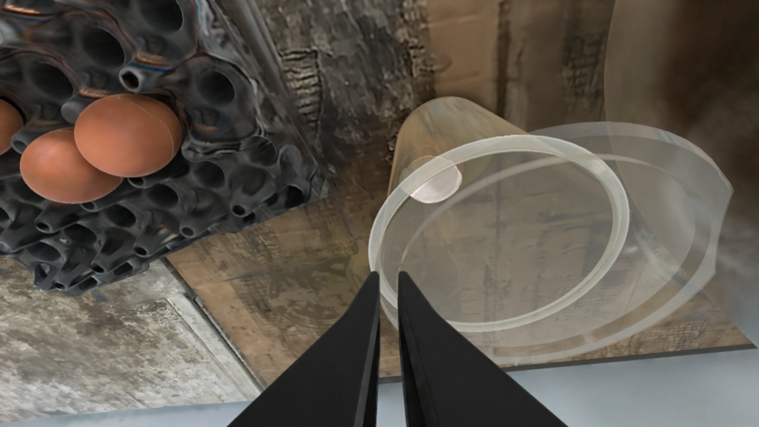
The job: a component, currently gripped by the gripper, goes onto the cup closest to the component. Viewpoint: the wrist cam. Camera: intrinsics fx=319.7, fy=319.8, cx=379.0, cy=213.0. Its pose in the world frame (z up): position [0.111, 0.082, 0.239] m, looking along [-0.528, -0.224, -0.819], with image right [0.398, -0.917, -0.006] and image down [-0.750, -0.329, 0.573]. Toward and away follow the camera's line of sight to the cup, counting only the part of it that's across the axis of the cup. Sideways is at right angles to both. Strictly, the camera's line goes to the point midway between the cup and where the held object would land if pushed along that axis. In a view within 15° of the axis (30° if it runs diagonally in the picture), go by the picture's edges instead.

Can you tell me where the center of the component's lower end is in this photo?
(534, 274)
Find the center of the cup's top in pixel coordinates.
(493, 257)
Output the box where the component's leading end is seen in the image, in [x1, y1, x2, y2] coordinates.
[376, 122, 728, 354]
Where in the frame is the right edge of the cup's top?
(631, 205)
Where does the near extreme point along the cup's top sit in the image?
(442, 157)
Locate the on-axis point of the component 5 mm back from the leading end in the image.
(539, 285)
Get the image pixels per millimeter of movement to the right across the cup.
2.4
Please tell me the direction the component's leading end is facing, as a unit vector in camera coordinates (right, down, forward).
[0.01, -0.63, 0.78]
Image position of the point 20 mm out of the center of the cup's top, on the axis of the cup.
(508, 293)
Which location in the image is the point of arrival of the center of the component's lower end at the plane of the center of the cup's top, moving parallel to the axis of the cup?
(512, 234)
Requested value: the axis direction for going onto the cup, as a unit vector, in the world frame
[0.00, 0.00, -1.00]
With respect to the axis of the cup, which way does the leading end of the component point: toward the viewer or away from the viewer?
Toward
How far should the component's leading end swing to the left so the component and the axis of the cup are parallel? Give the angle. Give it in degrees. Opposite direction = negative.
2
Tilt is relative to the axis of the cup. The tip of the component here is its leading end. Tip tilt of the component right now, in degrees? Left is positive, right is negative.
-2°
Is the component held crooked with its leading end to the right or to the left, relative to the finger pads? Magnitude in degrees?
0°
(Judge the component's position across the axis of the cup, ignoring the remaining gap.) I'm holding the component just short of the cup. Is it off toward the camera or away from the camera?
It's off toward the camera.
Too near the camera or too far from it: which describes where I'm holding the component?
Too near the camera.
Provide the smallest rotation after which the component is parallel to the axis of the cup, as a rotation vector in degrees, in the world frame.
[-1, 4, 0]
